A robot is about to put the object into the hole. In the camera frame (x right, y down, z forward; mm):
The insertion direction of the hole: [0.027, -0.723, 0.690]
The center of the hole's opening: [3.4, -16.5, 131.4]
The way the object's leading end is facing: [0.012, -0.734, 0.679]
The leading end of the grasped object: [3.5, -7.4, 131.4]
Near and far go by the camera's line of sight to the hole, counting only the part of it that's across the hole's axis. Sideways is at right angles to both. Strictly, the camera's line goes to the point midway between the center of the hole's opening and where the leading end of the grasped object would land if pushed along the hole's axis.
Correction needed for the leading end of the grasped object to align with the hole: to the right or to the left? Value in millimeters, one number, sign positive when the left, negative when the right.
0
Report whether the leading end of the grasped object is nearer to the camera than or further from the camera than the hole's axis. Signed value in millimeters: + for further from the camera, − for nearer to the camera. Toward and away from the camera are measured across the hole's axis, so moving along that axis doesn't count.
+6
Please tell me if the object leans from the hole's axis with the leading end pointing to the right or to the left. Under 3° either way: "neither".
neither
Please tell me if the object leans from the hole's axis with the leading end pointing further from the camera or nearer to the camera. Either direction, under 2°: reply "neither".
neither
